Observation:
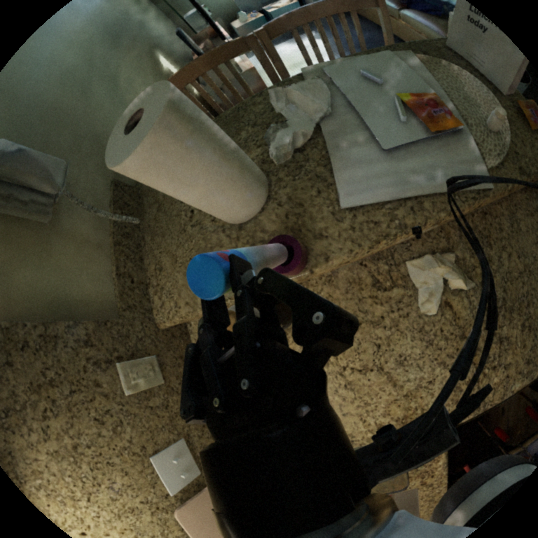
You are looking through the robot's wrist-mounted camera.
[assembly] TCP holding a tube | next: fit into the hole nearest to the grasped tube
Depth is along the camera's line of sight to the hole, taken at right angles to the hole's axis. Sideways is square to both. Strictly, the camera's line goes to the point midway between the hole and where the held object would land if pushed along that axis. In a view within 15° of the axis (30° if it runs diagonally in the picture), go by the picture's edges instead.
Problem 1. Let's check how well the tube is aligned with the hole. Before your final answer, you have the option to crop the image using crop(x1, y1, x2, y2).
crop(210, 190, 310, 290)
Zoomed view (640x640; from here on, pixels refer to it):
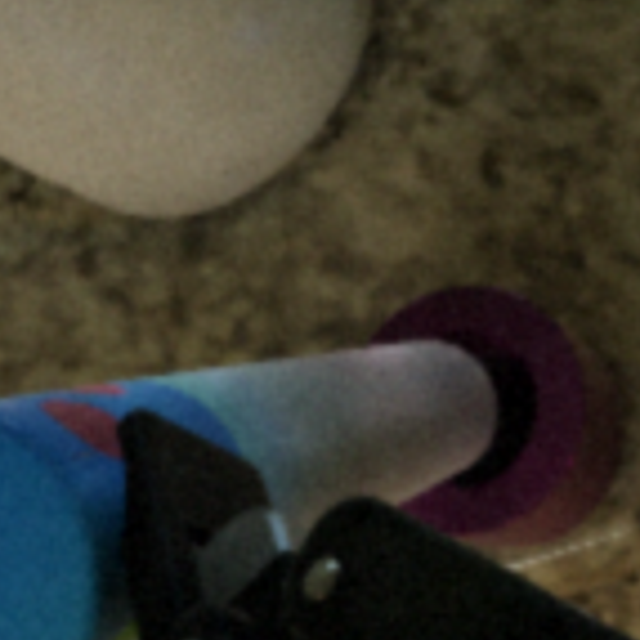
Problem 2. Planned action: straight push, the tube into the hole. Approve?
No. Swing the tube's rear end 10° toward the top of the picture and 12° further from the camera, pivoting on its leading end. Move the tube 3.2 mm toward the top of the picture and 5.2 mm nearer to the camera. Then push it straight in.
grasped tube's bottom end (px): (431, 409)
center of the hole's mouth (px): (461, 408)
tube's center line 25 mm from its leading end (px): (405, 418)
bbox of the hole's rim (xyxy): [388, 330, 536, 488]
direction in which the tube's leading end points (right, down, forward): [0.28, -0.15, 0.95]
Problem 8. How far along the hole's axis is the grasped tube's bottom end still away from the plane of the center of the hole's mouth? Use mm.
Can't tell exactly at this size: about 0 to 27 mm. A closer look would help.
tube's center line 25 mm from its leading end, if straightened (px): (394, 392)
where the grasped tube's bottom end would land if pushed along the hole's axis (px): (438, 412)
